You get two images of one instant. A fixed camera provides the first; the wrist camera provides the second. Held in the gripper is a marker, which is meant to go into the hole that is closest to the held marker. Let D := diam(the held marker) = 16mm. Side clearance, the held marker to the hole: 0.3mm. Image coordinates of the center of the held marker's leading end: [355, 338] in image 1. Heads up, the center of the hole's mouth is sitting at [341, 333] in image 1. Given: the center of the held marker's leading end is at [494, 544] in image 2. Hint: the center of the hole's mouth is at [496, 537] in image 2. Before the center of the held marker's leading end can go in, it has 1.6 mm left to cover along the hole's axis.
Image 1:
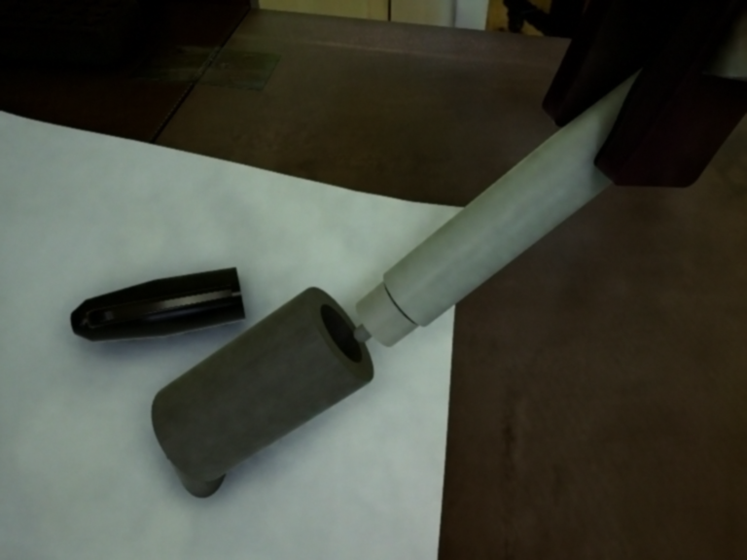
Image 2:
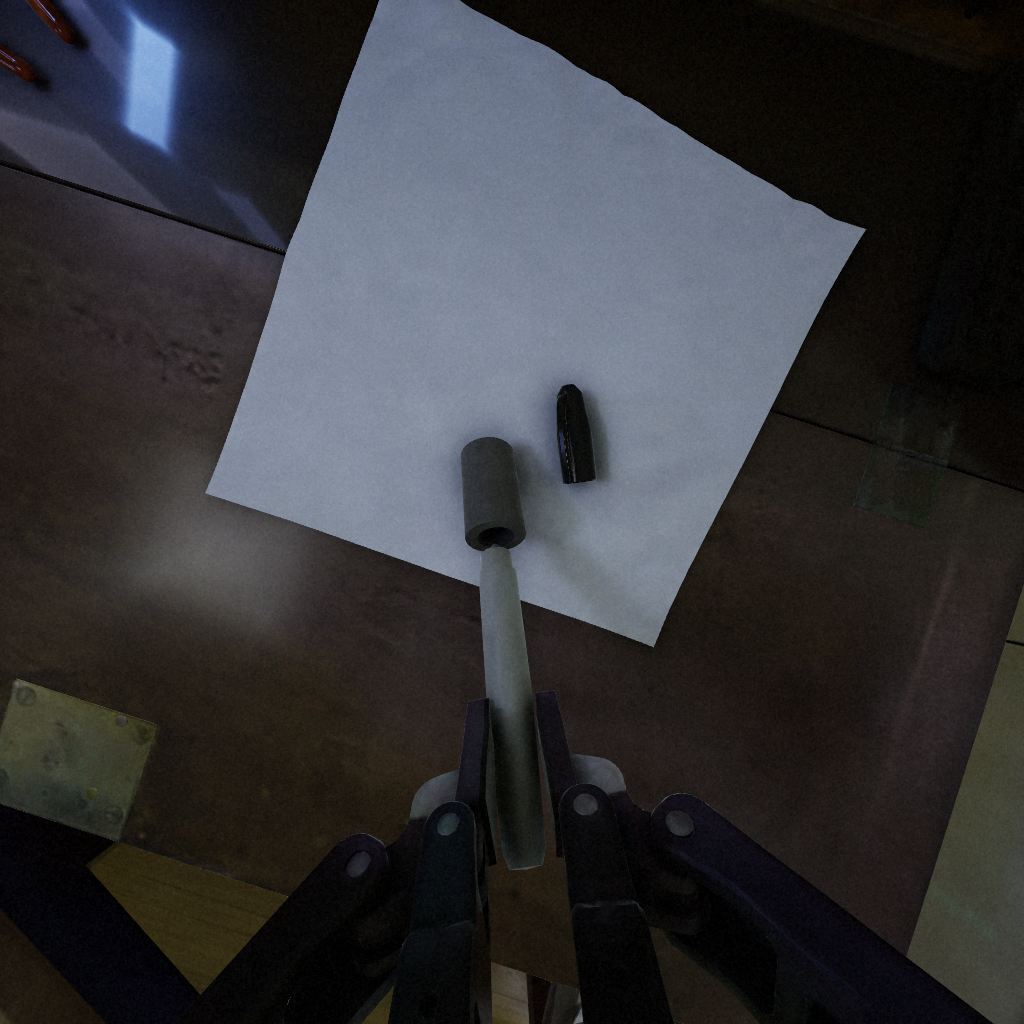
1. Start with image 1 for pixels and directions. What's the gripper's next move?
Tilt the marker's back end 4.8° toward the bottom of the picture and 6.2° away from the viewer, pivoting on its leading end. Shift the marker 3.1 mm toward the top of the picture and 2.2 mm toward the viewer. Then guide it straight in.
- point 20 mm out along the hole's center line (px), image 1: [409, 288]
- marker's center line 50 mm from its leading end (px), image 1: [522, 207]
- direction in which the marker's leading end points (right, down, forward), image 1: [-0.74, 0.60, 0.31]
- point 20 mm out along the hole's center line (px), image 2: [500, 578]
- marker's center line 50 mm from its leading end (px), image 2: [504, 653]
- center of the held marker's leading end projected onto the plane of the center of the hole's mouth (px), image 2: [494, 541]
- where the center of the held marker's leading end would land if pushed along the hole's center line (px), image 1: [350, 342]
